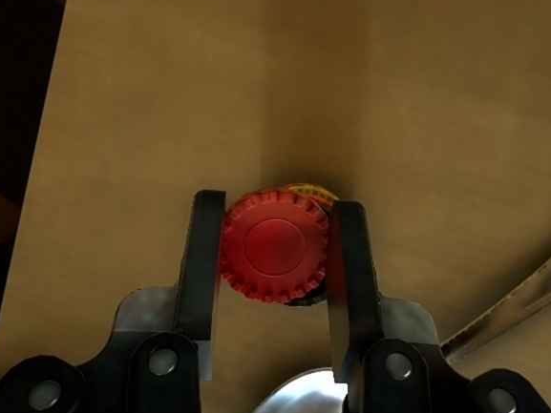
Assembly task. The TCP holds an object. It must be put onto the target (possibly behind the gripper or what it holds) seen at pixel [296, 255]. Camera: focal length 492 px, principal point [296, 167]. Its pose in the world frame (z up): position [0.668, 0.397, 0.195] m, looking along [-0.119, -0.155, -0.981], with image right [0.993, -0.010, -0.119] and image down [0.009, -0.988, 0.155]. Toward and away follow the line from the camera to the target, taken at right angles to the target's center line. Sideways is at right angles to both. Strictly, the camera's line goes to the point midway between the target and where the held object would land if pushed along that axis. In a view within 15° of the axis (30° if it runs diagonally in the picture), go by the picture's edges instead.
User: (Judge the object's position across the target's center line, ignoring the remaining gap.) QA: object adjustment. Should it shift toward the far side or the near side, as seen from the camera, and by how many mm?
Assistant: Far side, 3.5 mm
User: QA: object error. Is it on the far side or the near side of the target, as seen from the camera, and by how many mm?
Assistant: Near side, 3.5 mm
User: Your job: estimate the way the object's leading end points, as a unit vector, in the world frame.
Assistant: [-0.20, 0.09, -0.98]
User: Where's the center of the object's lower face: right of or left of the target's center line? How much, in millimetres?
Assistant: 7.1 mm left
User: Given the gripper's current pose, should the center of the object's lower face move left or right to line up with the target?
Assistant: Right
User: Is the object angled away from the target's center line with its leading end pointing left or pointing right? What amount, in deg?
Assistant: 12° left
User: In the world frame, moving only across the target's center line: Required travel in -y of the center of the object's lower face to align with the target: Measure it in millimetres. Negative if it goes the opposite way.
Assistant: 6.0
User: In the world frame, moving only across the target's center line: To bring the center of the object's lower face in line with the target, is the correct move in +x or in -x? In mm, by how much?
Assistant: 5.1 mm +x
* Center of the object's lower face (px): [274, 241]
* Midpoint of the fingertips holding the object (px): [277, 216]
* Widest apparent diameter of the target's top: 111 px
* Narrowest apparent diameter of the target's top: 105 px
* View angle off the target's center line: 20°
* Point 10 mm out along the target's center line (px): [291, 268]
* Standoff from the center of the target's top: 6.6 mm
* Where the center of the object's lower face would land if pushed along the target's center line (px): [278, 234]
